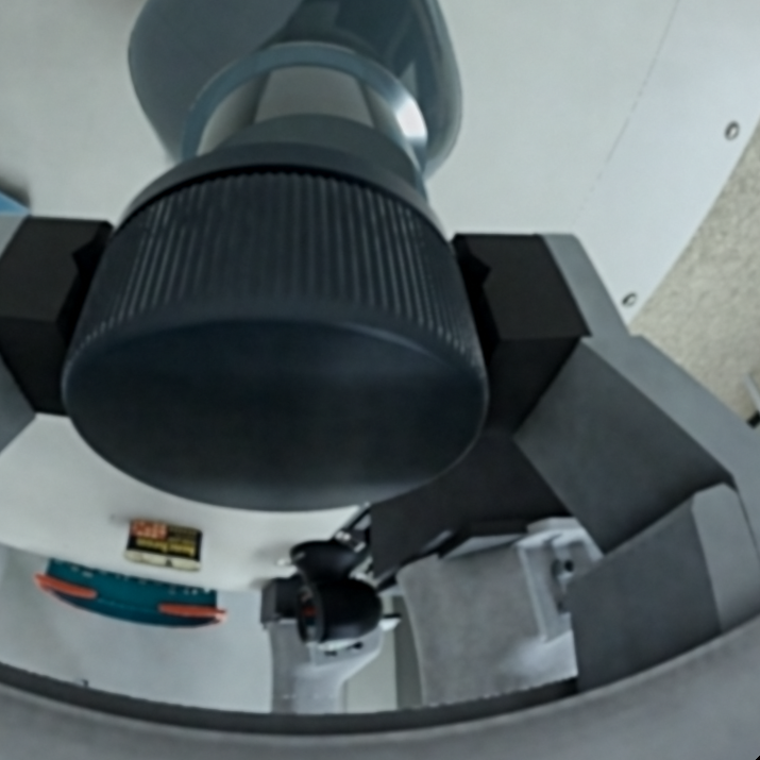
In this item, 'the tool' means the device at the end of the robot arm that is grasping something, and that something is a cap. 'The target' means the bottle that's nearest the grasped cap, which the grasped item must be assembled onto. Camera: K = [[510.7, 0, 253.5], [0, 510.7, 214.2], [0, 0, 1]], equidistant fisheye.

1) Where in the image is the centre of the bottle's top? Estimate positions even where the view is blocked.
[307, 228]
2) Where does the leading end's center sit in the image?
[279, 295]
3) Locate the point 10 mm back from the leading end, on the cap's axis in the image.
[276, 369]
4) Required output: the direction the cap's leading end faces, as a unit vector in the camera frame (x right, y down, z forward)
[0.06, -0.62, 0.78]
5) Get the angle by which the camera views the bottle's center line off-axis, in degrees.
37 deg
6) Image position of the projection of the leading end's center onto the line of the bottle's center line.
[309, 296]
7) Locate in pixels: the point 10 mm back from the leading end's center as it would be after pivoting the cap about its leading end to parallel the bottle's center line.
[276, 367]
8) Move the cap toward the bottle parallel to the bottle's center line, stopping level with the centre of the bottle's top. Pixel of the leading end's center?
[281, 228]
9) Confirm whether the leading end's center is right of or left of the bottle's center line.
left
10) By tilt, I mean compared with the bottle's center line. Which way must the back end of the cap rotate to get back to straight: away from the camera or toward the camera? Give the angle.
Toward the camera, 2°
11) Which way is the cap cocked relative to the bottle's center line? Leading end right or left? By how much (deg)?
0 deg
